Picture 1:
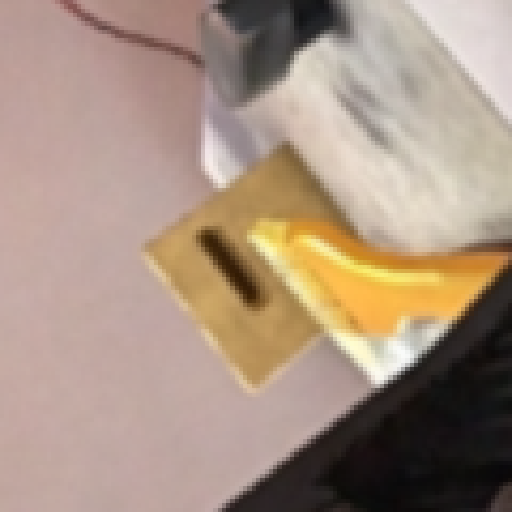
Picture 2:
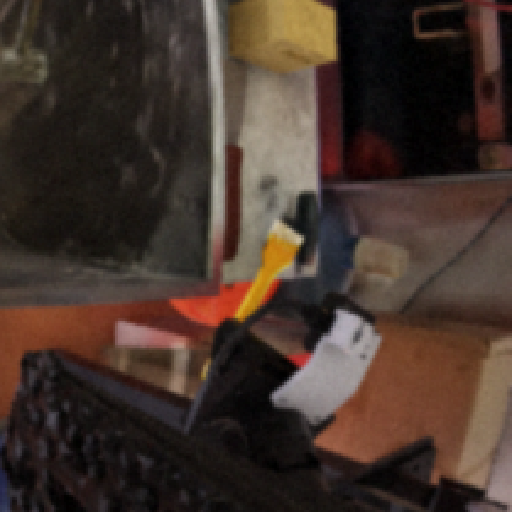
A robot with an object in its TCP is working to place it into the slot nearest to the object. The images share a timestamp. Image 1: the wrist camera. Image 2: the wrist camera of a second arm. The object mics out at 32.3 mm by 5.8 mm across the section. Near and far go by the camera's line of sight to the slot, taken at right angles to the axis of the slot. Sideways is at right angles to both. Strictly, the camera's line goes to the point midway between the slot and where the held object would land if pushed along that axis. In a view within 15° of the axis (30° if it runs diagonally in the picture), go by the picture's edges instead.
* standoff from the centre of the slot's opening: 129.0 mm
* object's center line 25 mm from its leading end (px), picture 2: [274, 259]
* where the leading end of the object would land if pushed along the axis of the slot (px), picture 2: [298, 56]
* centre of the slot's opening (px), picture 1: [234, 267]
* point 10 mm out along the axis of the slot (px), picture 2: [298, 70]
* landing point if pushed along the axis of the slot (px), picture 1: [233, 275]
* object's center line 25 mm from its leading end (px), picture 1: [361, 280]
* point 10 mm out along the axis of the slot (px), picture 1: [238, 267]

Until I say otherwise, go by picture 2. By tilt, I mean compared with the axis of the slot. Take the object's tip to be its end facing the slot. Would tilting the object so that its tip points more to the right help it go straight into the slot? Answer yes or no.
no

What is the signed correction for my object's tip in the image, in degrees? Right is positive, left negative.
-21.4°

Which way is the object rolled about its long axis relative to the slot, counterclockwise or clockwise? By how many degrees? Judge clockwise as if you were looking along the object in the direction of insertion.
6.2 degrees counterclockwise

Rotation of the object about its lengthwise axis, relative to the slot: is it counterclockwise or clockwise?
counterclockwise
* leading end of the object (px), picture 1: [297, 277]
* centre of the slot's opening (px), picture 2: [298, 57]

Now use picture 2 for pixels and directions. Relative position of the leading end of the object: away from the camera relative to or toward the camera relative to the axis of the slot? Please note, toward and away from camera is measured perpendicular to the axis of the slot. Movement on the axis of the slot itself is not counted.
toward

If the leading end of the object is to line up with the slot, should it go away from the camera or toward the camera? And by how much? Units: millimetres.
2.7 mm away
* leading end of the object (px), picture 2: [289, 228]

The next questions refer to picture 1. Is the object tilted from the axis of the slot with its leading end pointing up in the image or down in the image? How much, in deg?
1.4 degrees up
